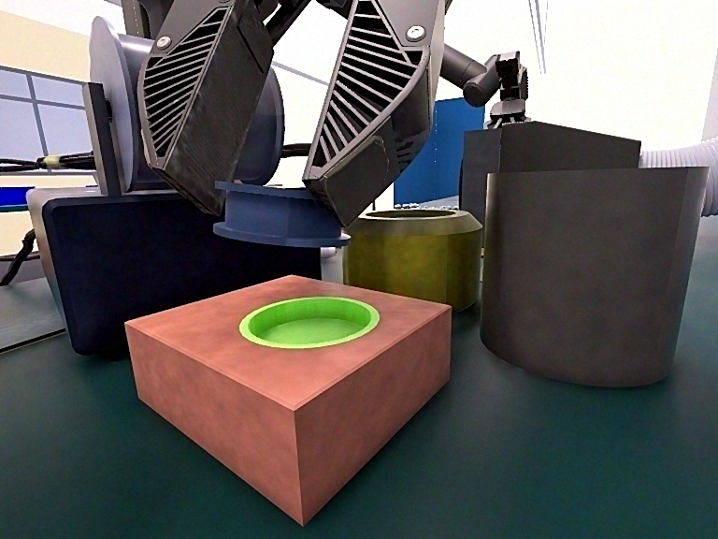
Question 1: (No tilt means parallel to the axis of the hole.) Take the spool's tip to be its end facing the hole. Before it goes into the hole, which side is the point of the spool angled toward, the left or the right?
It's angled toward the left.
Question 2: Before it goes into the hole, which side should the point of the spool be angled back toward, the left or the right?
It should be angled back toward the right.
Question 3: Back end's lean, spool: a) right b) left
a
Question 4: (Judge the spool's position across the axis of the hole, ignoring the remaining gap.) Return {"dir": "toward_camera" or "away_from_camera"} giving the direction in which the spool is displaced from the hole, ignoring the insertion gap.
{"dir": "toward_camera"}
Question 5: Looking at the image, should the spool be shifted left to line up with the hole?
No
